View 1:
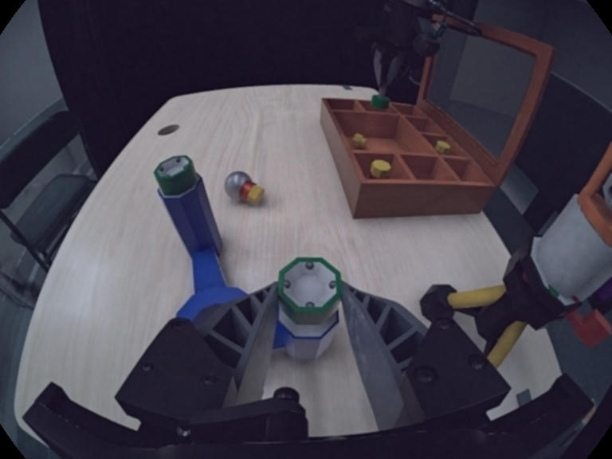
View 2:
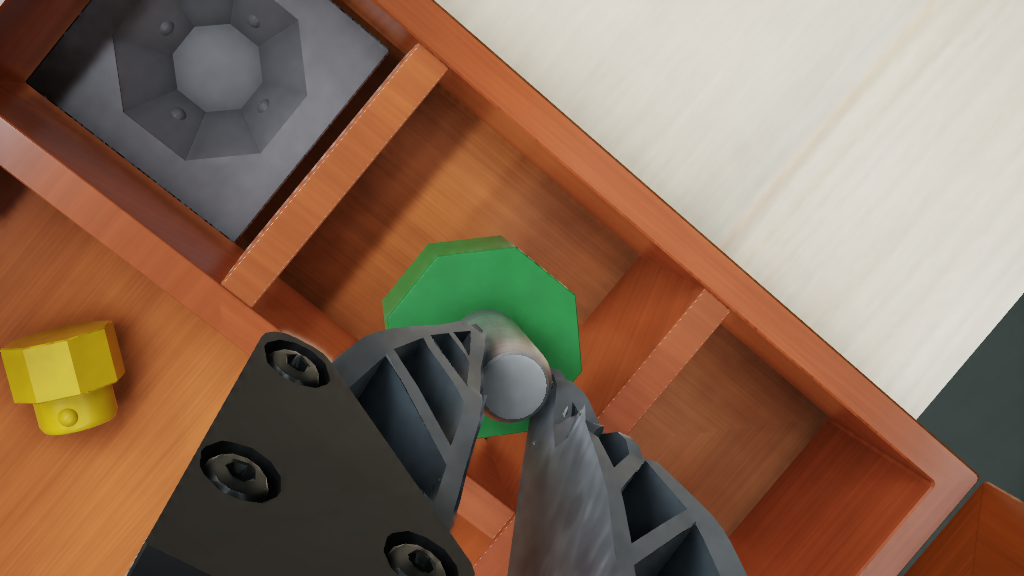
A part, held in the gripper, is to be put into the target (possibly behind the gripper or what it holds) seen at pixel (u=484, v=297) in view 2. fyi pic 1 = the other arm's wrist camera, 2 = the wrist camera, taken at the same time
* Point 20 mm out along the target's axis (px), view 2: [498, 317]
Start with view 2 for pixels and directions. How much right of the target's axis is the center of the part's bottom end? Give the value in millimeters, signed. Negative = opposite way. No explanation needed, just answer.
-2.3
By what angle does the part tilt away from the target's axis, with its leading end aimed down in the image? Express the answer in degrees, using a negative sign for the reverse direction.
0
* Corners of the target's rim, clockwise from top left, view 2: [449, 66], [706, 287], [516, 514], [250, 308]
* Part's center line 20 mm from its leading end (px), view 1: [381, 95]
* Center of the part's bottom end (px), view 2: [473, 325]
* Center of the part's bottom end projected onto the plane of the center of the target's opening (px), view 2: [471, 321]
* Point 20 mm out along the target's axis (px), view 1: [379, 96]
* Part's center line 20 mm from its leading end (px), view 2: [488, 348]
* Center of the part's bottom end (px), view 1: [379, 106]
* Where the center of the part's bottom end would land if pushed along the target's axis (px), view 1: [379, 107]
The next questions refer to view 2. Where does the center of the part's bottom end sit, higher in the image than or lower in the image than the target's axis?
Lower
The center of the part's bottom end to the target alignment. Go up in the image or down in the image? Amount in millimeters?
4.2 mm up
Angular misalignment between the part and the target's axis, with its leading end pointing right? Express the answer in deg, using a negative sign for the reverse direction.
-1
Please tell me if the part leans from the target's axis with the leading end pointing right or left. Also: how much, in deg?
1 degree left
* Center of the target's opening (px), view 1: [377, 106]
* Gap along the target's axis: 3.3 mm
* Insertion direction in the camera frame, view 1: [-0.03, 0.66, 0.75]
